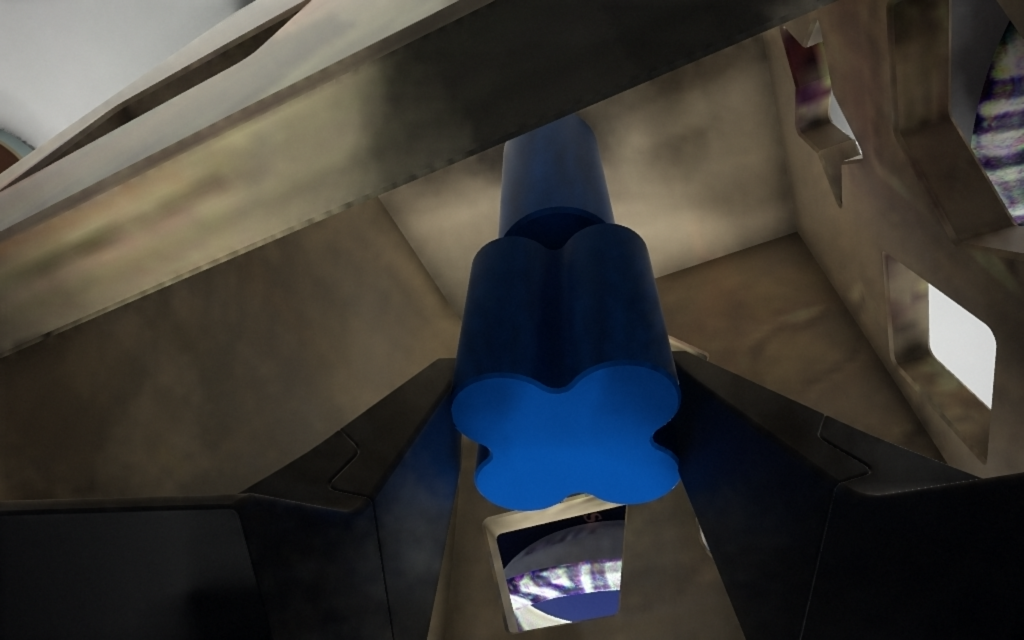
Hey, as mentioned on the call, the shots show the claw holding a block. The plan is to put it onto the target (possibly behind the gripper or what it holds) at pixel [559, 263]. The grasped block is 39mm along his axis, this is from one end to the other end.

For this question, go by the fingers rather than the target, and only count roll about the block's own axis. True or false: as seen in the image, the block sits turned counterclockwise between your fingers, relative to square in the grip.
True

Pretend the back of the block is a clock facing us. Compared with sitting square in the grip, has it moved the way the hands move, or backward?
It has moved backward, 9°.

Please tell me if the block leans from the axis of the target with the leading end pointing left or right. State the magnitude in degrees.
2° right

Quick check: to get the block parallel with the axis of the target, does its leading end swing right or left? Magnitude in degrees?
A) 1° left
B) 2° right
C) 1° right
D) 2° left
D

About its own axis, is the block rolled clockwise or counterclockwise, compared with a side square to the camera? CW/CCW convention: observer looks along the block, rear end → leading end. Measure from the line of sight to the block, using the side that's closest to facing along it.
counterclockwise

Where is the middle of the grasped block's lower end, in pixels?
x=564, y=300

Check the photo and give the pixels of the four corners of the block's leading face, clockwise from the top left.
x=462, y=241, x=646, y=215, x=653, y=353, x=498, y=369

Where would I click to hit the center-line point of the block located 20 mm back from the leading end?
x=566, y=365

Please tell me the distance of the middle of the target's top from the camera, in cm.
14.1 cm

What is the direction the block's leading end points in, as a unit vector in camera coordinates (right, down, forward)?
[0.04, -0.64, 0.77]

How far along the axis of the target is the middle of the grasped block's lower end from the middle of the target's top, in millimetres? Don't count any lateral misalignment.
13.2 mm

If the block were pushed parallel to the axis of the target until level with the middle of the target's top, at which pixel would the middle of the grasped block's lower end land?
x=561, y=265
